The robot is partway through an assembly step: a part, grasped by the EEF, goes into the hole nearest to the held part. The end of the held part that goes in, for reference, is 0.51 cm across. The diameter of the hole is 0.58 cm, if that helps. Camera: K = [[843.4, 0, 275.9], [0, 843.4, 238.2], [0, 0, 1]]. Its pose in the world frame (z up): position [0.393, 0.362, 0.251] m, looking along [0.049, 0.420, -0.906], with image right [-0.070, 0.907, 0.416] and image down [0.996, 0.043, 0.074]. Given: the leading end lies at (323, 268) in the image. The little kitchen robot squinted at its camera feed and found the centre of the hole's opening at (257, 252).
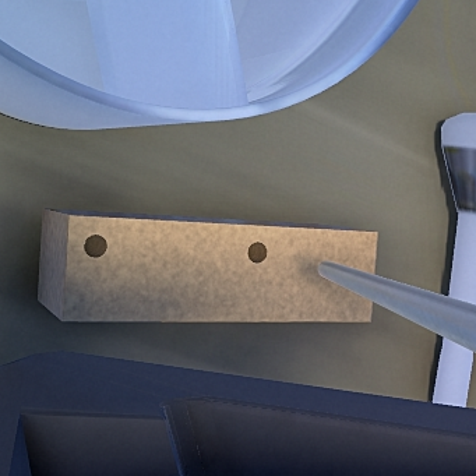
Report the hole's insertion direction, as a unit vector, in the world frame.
[0.00, 0.00, -1.00]

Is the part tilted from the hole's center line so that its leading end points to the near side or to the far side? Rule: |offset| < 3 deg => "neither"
Far side

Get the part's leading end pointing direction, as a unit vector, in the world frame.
[-0.04, 0.12, -0.99]

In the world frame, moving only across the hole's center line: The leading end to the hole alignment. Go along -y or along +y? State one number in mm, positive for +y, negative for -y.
-3.0

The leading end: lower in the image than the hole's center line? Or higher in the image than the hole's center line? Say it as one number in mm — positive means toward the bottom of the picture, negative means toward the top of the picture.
0.2

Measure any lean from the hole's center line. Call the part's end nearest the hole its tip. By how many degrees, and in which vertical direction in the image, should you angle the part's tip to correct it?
3° down

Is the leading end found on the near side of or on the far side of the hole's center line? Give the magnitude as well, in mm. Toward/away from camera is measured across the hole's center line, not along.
3.1 mm to the far side

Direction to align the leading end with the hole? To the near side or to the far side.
Near side

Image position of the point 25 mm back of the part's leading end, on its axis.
(365, 284)

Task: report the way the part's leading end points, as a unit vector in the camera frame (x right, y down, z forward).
[-0.30, -0.11, 0.95]

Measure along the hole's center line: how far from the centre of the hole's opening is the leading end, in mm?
33.0 mm

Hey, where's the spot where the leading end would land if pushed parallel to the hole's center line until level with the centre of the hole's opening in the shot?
(267, 255)

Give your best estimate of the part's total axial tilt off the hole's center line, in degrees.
7
